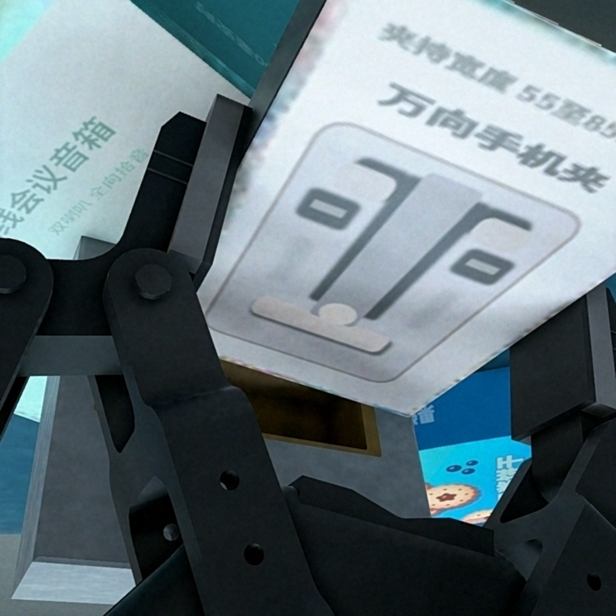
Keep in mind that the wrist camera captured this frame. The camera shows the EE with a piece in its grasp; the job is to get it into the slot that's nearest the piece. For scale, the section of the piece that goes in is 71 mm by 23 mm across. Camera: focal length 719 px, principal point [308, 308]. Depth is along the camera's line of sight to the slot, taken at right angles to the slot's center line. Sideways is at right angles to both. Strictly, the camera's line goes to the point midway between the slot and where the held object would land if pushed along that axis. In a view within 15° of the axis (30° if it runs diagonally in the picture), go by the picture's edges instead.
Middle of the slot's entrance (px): [248, 391]
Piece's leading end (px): [291, 341]
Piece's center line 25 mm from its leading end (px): [329, 293]
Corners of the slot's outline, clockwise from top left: [120, 327], [356, 377], [367, 450], [113, 408]
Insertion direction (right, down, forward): [-0.45, 0.57, 0.68]
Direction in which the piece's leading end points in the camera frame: [-0.37, 0.48, 0.80]
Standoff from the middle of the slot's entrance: 20.1 mm
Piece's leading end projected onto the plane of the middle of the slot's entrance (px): [259, 380]
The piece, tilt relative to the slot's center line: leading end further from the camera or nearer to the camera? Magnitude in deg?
10° further
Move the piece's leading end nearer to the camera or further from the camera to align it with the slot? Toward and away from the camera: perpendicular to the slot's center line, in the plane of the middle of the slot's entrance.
Nearer
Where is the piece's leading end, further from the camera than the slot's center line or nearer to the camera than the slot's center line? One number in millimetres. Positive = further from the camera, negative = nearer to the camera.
5.4
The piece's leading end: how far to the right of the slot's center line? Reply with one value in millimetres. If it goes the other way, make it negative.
0.4
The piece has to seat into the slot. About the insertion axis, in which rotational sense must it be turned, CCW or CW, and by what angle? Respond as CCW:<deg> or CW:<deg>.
CCW:10
